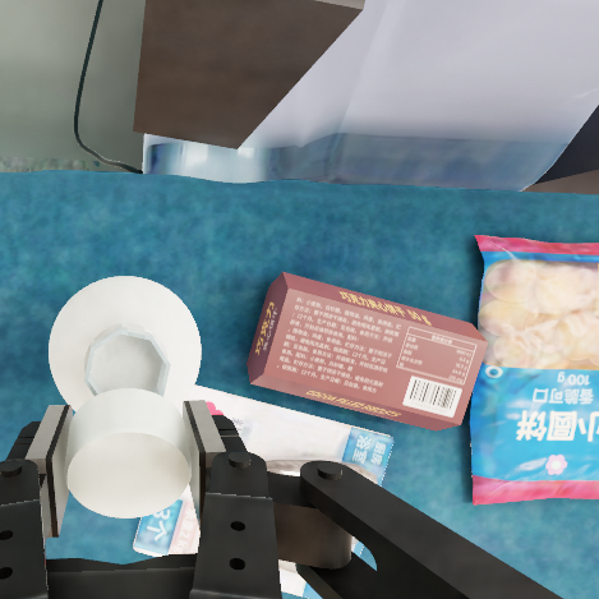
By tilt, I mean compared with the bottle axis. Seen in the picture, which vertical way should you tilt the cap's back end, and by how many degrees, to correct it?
Up, 25°
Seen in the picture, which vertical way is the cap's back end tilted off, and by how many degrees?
Down, 25°
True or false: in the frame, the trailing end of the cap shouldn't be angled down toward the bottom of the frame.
True
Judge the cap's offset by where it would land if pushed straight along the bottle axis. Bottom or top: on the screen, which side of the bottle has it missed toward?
bottom
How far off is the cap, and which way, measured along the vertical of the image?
15.6 mm toward the bottom
